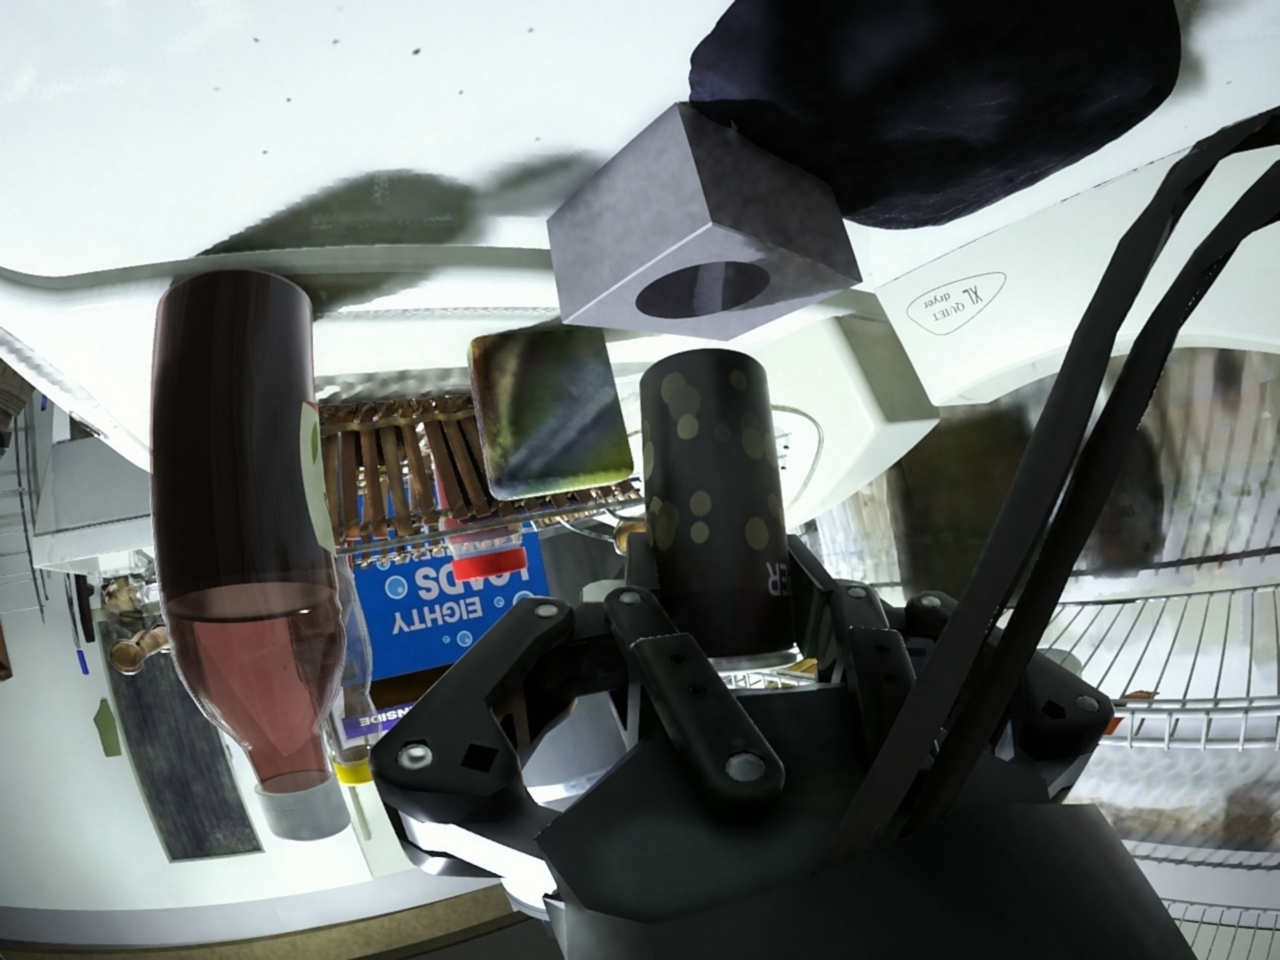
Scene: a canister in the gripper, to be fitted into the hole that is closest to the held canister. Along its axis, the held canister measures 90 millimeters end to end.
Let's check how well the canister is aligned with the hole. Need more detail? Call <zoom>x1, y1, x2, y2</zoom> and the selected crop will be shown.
<zoom>390, 120, 990, 720</zoom>
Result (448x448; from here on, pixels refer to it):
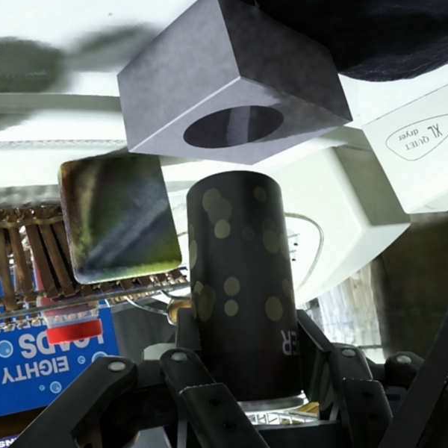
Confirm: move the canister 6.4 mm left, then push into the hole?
Not yet. That move goes the wrong way. Swing the canister's back end 5° right and 13° farther from the camera, pivoting on its leading end. Shift the canister 6.4 mm right. Then guide it straight in.
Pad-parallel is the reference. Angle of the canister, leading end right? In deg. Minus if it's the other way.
-4
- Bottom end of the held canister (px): (233, 191)
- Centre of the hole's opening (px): (233, 129)
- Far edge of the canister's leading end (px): (237, 209)
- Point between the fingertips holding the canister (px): (239, 326)
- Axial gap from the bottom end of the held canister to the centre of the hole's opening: 27.7 mm
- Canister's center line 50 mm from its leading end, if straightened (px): (256, 306)
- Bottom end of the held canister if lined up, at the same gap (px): (247, 187)
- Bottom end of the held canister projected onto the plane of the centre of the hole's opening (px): (219, 132)
